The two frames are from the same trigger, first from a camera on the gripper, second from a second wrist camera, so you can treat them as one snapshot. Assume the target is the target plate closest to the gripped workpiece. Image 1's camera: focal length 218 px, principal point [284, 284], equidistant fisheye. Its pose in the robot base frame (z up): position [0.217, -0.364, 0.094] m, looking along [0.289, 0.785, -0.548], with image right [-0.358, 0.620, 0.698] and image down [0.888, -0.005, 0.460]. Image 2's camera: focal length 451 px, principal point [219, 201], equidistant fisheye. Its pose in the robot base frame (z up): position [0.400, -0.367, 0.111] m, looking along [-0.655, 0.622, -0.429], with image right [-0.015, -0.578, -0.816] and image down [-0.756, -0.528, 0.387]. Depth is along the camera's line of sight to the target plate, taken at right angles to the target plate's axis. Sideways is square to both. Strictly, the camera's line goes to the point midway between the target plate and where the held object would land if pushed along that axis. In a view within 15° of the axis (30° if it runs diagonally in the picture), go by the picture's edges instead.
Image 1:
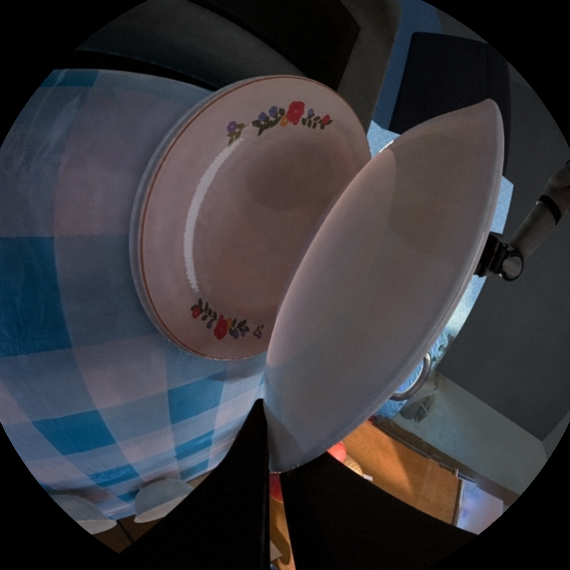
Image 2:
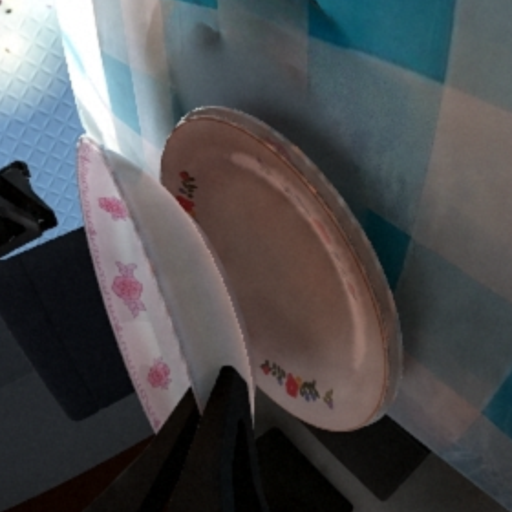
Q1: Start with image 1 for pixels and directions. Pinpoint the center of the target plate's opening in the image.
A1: [299, 242]

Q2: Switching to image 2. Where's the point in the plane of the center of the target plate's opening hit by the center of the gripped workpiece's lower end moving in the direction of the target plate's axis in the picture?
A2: [249, 283]

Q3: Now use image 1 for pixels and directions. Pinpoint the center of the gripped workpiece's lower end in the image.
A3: [342, 261]

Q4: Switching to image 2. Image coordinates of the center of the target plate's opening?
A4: [251, 284]

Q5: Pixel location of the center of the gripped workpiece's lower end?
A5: [201, 311]

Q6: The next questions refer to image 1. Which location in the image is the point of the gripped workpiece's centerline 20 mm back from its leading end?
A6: [375, 281]

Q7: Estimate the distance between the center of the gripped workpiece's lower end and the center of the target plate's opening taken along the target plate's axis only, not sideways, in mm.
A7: 28.1

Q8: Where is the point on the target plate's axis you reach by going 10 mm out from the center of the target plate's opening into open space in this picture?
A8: [313, 248]

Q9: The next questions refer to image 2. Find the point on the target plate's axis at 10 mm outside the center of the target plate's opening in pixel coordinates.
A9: [234, 294]

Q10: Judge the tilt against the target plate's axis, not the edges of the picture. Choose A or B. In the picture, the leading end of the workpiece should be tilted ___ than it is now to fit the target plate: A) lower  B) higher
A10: B

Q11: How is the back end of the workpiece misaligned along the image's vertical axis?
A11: Tilted up

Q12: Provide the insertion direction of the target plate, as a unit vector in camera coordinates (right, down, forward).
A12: [0.82, -0.39, 0.43]

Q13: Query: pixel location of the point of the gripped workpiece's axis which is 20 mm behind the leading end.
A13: [161, 324]

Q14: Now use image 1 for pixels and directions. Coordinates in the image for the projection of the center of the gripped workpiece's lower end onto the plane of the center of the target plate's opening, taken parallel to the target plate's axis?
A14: [301, 241]

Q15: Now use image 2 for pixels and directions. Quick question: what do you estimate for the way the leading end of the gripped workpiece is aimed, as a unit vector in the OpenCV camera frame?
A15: [0.89, -0.25, 0.38]

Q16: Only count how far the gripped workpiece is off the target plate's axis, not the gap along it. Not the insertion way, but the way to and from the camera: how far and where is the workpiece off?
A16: 1.3 mm too far from the camera

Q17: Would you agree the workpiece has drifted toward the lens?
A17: No
